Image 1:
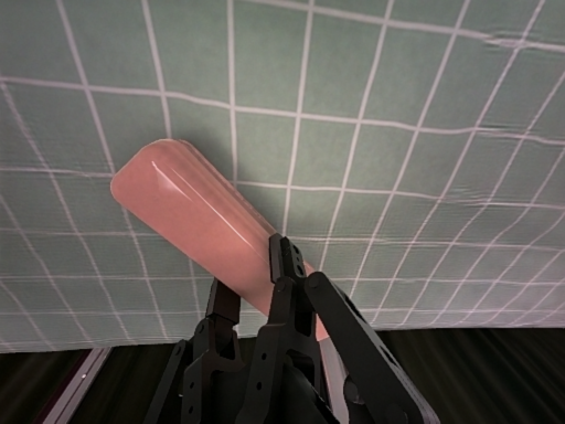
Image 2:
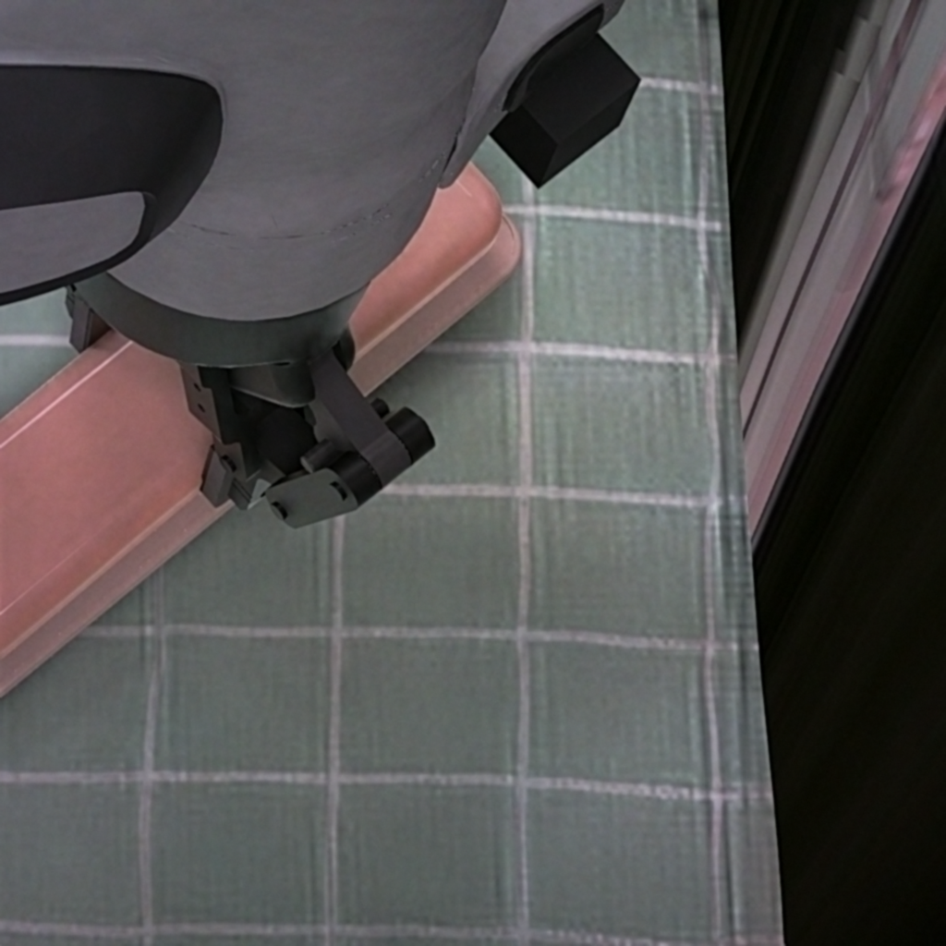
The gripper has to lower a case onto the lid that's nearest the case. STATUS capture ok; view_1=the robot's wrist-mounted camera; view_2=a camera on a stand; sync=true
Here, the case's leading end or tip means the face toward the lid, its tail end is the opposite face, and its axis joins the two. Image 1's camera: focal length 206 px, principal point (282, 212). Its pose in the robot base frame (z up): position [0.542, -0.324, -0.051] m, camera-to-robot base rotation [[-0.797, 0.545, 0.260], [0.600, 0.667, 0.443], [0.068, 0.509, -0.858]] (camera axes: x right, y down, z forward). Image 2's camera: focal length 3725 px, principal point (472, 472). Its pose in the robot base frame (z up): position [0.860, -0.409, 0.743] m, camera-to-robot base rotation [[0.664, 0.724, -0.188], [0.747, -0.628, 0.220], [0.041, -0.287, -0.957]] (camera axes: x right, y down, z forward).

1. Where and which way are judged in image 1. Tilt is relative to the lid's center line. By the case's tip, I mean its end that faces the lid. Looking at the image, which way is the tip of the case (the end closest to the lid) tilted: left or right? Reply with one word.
right

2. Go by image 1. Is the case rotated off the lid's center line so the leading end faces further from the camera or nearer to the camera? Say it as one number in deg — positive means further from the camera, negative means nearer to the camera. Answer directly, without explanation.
0

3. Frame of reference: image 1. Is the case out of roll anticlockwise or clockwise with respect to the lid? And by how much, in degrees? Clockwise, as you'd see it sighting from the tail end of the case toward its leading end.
0 degrees

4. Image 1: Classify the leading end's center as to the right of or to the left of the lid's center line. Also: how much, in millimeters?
1 mm right

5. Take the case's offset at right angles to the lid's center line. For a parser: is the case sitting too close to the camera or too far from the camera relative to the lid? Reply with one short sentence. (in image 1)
It is too close to the camera.

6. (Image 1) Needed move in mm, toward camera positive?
-5 mm
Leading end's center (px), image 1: (255, 257)
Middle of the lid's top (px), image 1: (254, 251)
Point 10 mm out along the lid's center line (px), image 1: (254, 259)
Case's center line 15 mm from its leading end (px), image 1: (252, 272)
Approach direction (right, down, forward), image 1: [-0.07, -0.51, 0.86]
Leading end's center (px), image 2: (176, 402)
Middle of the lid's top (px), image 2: (198, 420)
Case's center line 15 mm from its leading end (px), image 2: (173, 388)
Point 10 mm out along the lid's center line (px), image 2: (197, 409)
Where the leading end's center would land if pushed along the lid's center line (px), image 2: (177, 417)
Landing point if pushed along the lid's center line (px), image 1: (255, 245)

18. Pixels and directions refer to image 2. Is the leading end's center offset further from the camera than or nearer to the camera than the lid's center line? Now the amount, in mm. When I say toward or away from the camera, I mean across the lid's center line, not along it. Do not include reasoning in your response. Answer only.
1 mm further

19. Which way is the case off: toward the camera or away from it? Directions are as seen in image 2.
Away from the camera, 1 mm.

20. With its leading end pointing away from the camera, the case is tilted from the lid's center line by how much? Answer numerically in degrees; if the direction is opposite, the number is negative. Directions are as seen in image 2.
4
